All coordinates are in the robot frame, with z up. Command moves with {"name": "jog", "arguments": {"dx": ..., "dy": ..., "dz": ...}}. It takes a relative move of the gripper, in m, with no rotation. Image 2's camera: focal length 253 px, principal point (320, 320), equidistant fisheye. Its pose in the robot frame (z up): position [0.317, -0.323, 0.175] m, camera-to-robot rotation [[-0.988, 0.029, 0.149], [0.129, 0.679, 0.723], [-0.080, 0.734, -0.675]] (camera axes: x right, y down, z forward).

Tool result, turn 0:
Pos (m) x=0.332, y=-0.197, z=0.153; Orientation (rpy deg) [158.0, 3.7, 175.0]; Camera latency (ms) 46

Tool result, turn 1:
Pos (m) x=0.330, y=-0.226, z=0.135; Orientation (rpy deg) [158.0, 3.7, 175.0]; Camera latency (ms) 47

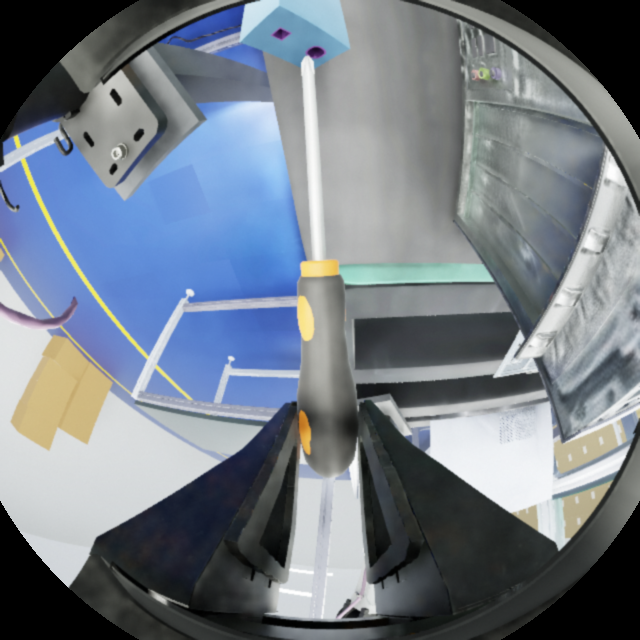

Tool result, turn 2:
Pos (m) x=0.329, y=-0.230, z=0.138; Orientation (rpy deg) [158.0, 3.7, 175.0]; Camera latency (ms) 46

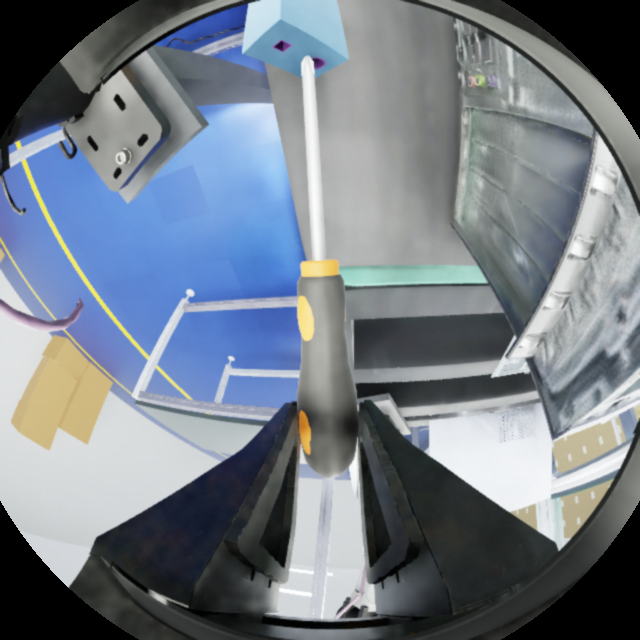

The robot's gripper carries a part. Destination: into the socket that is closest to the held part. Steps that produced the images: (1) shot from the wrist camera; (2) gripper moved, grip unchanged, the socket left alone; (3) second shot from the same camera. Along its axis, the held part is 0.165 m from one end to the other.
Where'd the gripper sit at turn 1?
x=0.330, y=-0.226, z=0.135
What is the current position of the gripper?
x=0.329, y=-0.230, z=0.138
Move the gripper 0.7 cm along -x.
{"name": "jog", "arguments": {"dx": -0.007, "dy": 0.000, "dz": 0.000}}
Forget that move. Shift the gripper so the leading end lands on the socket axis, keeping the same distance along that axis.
{"name": "jog", "arguments": {"dx": -0.002, "dy": 0.003, "dz": -0.004}}
